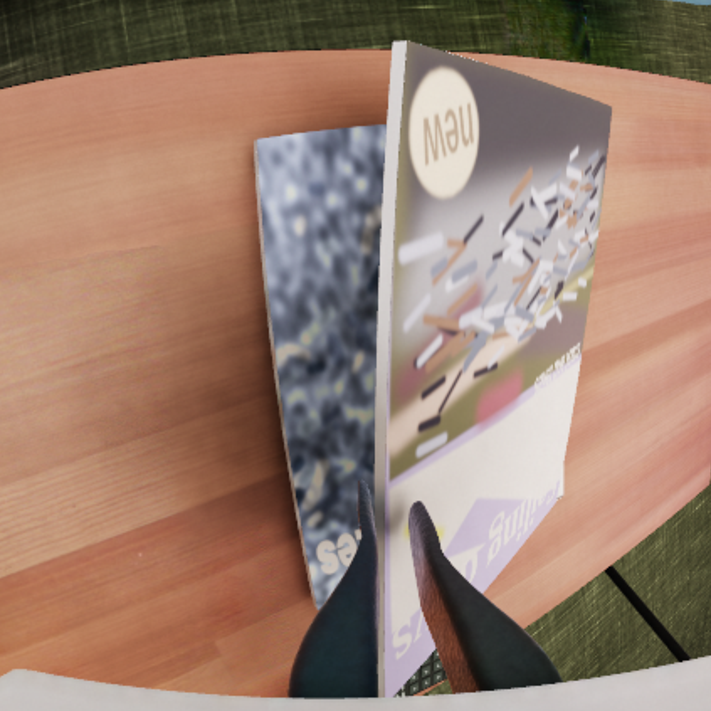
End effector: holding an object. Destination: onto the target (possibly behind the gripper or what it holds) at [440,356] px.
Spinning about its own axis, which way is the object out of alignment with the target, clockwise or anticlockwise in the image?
It's out clockwise.
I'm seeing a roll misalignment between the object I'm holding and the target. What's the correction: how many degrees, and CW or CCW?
2° CCW
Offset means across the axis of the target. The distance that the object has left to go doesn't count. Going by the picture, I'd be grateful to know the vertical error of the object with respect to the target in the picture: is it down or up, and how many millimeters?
Up, 2 mm
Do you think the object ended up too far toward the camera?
Yes
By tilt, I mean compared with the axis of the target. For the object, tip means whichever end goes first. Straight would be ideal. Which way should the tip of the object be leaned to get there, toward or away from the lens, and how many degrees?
Away from the lens, 23°
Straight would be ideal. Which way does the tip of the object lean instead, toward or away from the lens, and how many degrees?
Toward the lens, 23°
